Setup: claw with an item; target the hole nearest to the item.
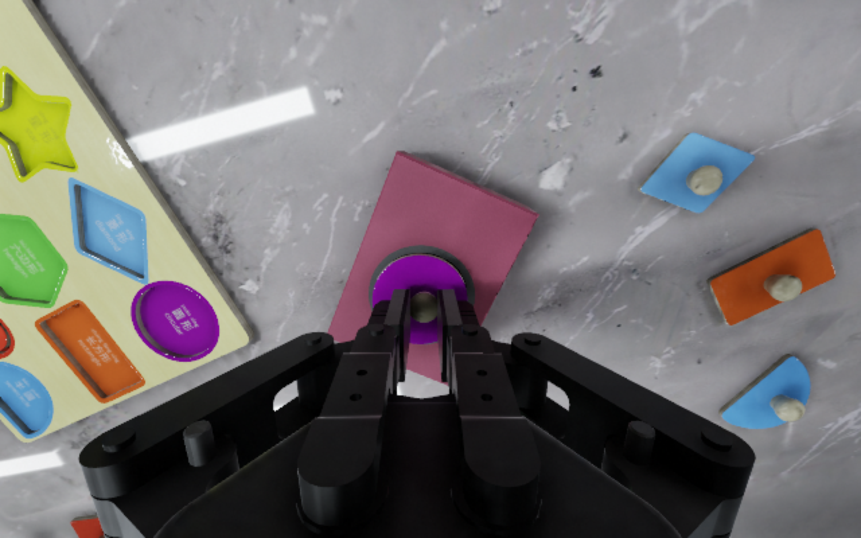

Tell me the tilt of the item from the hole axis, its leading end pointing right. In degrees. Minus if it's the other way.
-3
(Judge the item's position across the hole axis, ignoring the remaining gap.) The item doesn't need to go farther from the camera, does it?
Yes, it does.
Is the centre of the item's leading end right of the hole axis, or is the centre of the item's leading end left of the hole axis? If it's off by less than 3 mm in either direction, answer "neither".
neither
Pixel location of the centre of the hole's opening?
(421, 296)
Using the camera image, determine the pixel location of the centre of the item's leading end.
(420, 298)
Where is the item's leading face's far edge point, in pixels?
(412, 340)
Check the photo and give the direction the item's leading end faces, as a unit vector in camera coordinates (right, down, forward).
[-0.01, -0.29, 0.96]
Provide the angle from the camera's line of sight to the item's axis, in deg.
21°
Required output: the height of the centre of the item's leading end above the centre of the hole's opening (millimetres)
5.1 mm
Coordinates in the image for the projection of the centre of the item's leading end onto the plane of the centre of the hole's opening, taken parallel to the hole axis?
(420, 294)
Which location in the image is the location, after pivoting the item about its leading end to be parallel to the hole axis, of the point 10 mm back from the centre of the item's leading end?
(418, 307)
